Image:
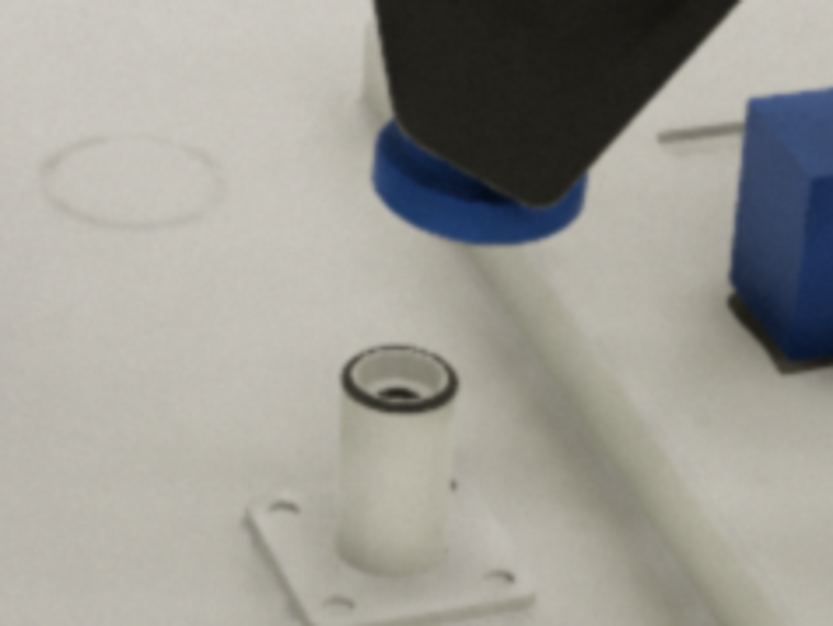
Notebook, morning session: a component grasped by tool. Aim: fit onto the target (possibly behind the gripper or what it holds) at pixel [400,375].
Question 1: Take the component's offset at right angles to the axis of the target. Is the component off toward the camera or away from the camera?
toward the camera
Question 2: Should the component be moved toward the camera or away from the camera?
away from the camera
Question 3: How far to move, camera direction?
5.3 mm away from the camera.
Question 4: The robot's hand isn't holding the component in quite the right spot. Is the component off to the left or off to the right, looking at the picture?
It's off to the right.
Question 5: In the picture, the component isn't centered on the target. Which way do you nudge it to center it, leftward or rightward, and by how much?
Leftward, 4.6 mm
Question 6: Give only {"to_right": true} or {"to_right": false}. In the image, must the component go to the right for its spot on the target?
{"to_right": false}
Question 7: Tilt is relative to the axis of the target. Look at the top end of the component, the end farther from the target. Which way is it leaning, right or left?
Right
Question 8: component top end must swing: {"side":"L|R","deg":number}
{"side":"L","deg":3}
